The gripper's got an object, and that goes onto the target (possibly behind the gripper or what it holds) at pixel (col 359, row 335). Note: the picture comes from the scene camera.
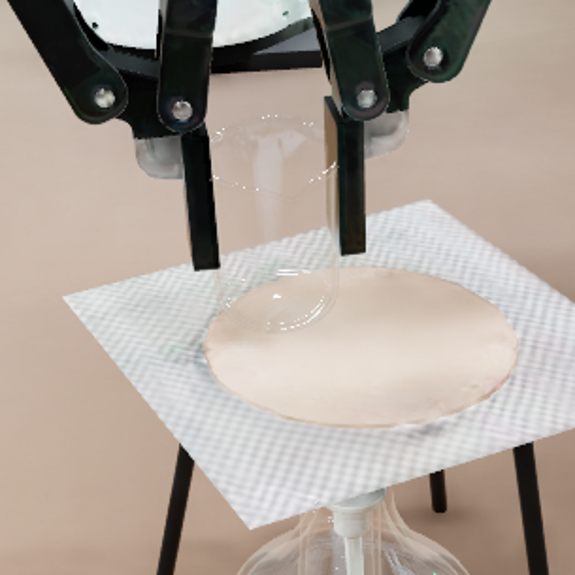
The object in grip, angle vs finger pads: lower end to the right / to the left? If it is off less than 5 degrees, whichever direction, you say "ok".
ok

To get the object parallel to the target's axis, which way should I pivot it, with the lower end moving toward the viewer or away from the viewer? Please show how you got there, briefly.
Lower end at [277, 305]
30 mm back along its center line: [273, 213]
If it were straight, that would be at [276, 207]
The difference has a component of 5.3 px toward the viewer
At about 1.62 px/mm, that's 5.3 / 1.62 = 3.3 mm
Its upper end leans asin(3.3 / 30) = 6° that way, so its lower end points away from the viewer
Final answer: Toward

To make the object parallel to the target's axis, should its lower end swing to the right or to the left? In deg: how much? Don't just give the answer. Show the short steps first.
Lower end at [277, 305]
30 mm back along its center line: [273, 213]
If it were straight, that would be at [276, 207]
The difference has a component of 2.8 px to the left
At about 3.74 px/mm, that's 2.8 / 3.74 = 0.7 mm
Its upper end leans asin(0.7 / 30) = 1° that way, so its lower end points to the right
Final answer: 1 degree left

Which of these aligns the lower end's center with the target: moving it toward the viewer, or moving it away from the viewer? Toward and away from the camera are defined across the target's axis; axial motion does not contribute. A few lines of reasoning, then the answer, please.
Lower end at [277, 305], target at [359, 335]
Gap along the axis ≈ 4.2 mm
Pushed straight on, it lands at [277, 318]
Its miss has a component of 17.6 px away from the viewer
Scale that way ≈ 1.81 px/mm
Offset = 17.6 / 1.81 = 9.7 mm
Final answer: Toward
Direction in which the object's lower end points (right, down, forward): [0.09, 0.80, 0.60]
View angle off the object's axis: 55 degrees
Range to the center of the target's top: 40.0 cm
